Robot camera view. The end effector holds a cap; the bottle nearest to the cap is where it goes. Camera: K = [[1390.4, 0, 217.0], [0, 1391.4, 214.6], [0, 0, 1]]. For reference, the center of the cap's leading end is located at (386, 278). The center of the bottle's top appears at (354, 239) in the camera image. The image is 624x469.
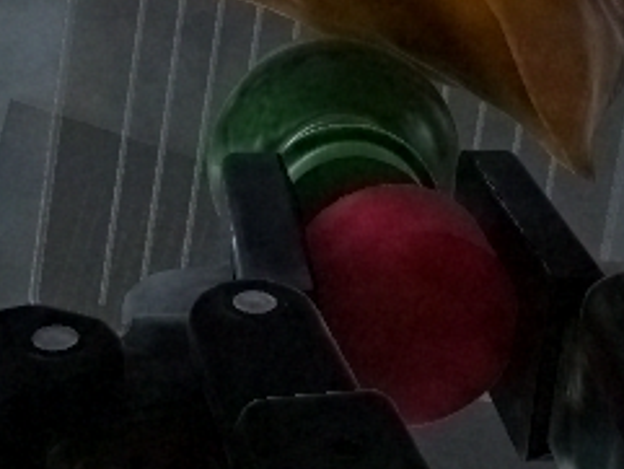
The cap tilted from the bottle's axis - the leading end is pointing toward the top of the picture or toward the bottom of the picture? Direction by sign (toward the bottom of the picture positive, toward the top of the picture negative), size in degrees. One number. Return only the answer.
-17
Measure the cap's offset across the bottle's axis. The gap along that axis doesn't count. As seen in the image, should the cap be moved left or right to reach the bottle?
Left
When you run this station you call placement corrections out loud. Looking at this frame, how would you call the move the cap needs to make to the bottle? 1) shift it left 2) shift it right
1
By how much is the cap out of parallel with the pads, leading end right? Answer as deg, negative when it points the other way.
-1
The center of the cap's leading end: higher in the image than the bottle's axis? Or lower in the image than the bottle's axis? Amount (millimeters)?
Lower, 2 mm
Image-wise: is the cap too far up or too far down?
Too far down
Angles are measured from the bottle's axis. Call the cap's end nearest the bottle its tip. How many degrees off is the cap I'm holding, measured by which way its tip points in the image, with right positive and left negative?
-9°
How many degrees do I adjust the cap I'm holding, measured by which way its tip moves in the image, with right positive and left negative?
9°
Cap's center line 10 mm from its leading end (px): (405, 320)
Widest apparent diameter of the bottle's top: 170 px
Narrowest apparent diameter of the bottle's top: 165 px
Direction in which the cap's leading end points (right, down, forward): [-0.10, -0.42, 0.90]
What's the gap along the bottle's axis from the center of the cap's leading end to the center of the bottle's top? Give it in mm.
Can't tell exactly when looking along the axis: probably 5 to 24 mm. A side view would help.
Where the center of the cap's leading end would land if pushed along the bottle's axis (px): (377, 256)
